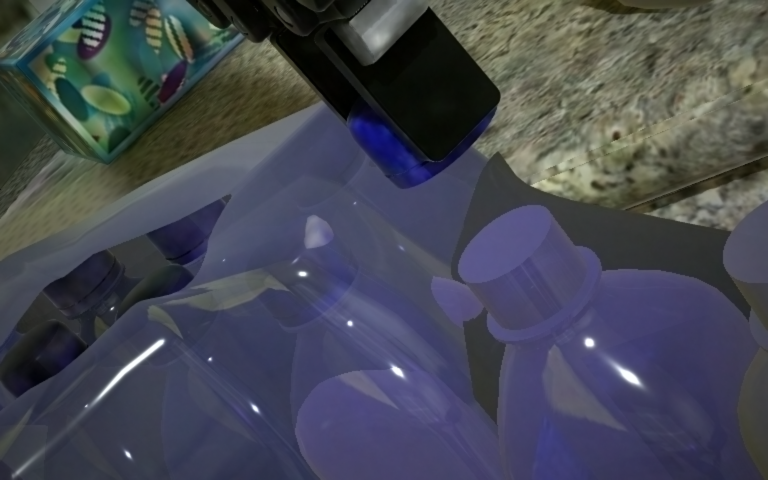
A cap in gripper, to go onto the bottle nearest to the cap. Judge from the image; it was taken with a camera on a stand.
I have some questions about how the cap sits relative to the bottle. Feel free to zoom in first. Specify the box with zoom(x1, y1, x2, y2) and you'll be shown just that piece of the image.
zoom(380, 0, 720, 340)
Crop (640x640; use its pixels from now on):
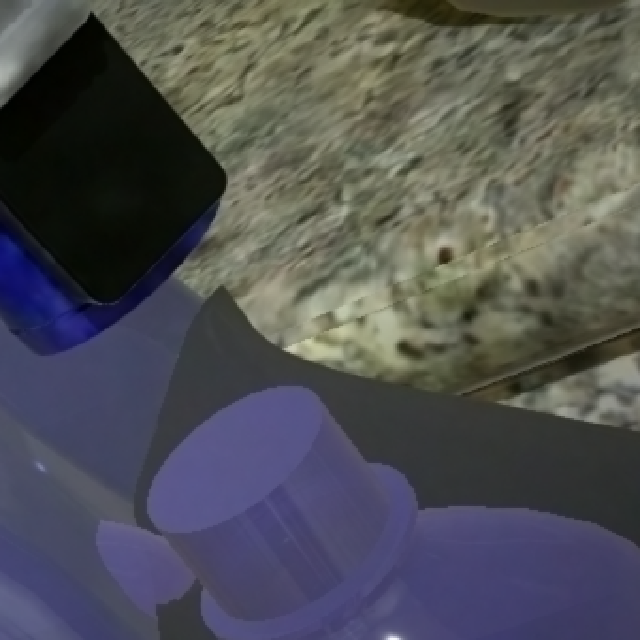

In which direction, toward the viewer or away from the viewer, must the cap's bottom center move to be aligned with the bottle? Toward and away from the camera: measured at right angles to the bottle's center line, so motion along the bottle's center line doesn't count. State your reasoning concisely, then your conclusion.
Bottom at (122,265), bottle at (232,457)
Gap along the axis ≈ 28.1 mm
Pushed straight on, it lands at (247,430)
Its miss has a component of 12.3 px away from the viewer
Scale that way ≈ 3.63 px/mm
Offset = 12.3 / 3.63 = 3.4 mm
Answer: Toward

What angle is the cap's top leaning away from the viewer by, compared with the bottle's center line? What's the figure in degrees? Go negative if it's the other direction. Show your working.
If it were straight, the cap would be seen about 68° from end-on
It's seen about 72° from end-on
Its top leans 72 - 68 = 4° away from the viewer, so its bottom points toward the viewer
Answer: 4

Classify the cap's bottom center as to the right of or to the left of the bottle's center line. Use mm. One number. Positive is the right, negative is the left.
3.5

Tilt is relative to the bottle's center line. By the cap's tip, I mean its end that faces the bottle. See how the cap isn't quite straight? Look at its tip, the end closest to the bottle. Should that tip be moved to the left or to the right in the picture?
Left
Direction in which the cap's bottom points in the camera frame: [0.65, 0.69, 0.33]
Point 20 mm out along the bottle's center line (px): (143,341)
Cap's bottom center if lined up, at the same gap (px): (106,291)
